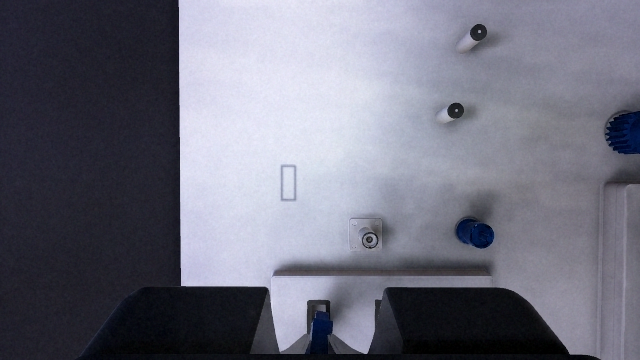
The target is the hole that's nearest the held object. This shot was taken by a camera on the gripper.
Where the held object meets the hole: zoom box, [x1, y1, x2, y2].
[250, 260, 350, 360]
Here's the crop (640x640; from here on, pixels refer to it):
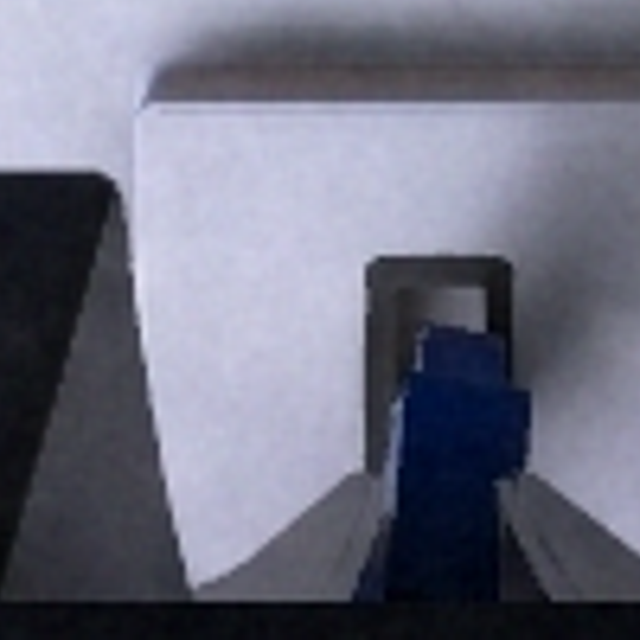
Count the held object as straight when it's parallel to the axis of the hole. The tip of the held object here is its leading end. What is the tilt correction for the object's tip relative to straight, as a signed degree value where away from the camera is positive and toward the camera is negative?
+5°
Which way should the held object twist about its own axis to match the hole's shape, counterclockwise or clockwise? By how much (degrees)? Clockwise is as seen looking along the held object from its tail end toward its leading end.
counterclockwise, 10°
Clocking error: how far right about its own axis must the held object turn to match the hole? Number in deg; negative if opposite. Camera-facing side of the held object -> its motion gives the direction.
-10
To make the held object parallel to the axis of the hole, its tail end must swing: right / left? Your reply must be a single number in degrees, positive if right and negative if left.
+1
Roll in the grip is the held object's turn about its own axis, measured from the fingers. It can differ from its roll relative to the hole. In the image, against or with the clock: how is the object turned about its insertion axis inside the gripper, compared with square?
with the clock
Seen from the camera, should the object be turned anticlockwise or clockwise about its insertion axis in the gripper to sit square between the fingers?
Anticlockwise
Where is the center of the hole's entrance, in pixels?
[438, 403]
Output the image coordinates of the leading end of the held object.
[442, 437]
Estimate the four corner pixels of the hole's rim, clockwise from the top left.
[393, 285], [485, 285], [483, 520], [391, 520]
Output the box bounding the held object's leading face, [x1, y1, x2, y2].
[381, 321, 504, 551]
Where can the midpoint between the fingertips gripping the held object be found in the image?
[434, 525]
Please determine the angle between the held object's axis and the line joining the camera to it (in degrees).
31°
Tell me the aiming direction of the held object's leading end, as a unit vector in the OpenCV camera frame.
[0.00, -0.12, 0.99]
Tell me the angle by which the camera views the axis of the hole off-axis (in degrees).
25°
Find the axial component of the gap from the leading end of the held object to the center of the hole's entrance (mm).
7 mm
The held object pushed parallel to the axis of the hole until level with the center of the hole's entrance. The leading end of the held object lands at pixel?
[442, 395]
